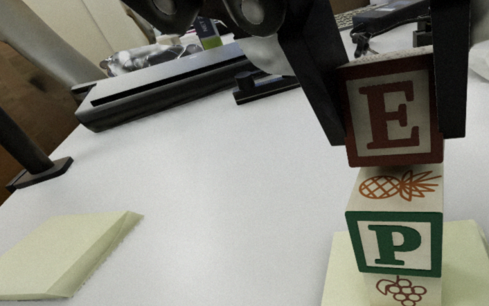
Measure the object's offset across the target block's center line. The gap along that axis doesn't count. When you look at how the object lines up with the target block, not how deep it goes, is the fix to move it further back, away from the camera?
No
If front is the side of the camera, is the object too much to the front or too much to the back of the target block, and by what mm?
Too much to the back, 13 mm.
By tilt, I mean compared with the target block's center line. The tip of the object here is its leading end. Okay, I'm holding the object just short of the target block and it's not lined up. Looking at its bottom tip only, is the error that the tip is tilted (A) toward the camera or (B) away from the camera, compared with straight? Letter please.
A
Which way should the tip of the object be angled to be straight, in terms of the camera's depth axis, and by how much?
Away from the camera, 9°
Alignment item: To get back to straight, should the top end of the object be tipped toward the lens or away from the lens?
The top end should be tipped 9° toward the lens.
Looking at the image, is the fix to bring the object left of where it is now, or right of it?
The fix is to bring it left.
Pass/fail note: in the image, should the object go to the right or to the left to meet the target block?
To the left
